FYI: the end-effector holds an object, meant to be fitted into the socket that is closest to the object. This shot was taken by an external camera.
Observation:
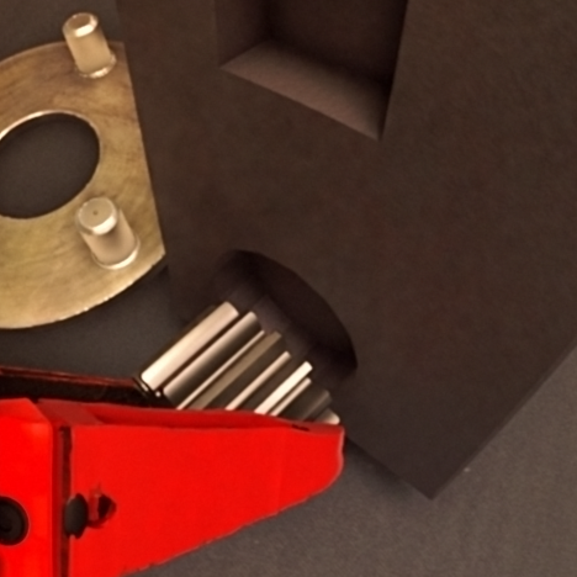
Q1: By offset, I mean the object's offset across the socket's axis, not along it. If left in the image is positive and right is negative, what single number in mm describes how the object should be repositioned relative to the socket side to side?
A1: +6.3 mm

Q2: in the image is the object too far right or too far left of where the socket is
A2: too far right

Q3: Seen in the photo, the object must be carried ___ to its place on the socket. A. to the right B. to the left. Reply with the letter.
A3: B

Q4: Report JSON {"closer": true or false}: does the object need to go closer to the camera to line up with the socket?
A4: {"closer": true}

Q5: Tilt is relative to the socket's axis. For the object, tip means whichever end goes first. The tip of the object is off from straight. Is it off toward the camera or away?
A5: toward

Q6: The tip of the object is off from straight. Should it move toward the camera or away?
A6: away

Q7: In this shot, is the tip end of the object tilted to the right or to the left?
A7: It's tilted to the right.
